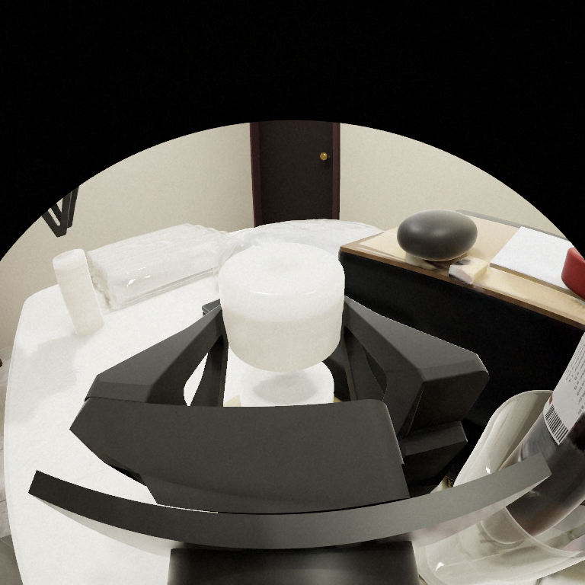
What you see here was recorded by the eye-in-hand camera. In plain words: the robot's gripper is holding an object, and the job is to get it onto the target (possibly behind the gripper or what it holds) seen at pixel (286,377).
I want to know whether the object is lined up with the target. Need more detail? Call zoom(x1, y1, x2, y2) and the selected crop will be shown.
zoom(170, 240, 430, 500)
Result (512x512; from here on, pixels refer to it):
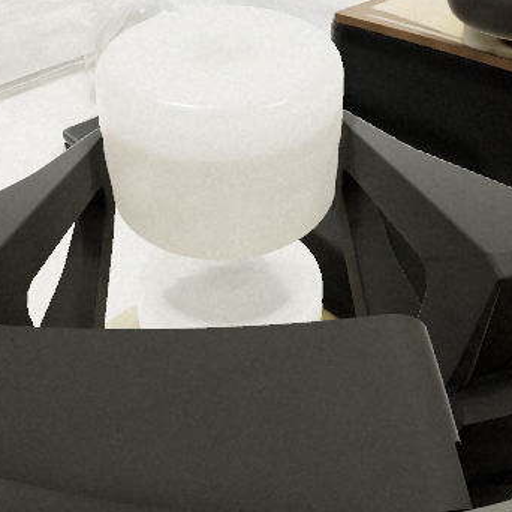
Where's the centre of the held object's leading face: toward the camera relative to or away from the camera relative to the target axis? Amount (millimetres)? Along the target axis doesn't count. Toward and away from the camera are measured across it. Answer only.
2.6 mm toward
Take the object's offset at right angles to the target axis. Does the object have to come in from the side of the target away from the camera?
No
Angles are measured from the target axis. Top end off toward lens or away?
toward
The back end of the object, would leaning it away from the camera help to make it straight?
Yes
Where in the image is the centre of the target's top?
(228, 270)
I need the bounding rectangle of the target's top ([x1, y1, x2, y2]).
[139, 217, 316, 336]
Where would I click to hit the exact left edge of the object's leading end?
(114, 181)
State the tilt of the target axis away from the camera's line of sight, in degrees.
47
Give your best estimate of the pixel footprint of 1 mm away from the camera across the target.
2.4
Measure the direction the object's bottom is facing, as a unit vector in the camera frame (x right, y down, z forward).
[0.02, 0.84, 0.54]
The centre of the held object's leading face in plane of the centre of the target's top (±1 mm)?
no
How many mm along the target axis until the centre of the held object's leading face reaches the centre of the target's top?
32.6 mm
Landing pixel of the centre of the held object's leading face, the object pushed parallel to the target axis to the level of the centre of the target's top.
(228, 276)
